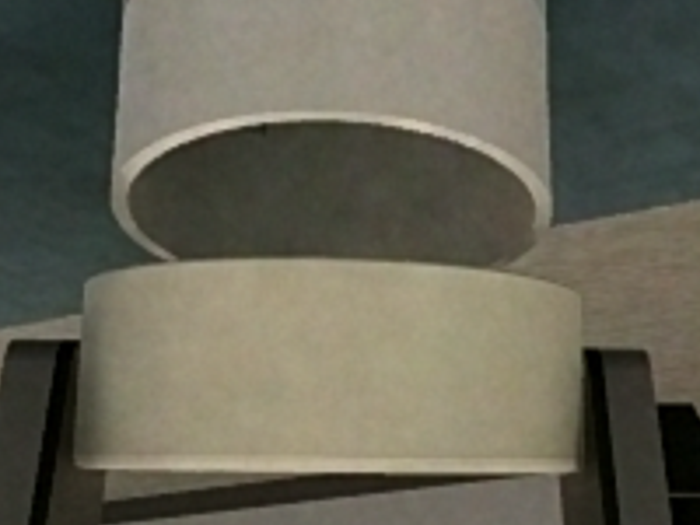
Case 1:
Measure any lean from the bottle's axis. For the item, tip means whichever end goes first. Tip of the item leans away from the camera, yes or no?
No
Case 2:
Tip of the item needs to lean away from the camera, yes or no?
Yes
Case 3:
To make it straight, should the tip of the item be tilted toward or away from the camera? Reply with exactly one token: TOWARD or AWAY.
AWAY
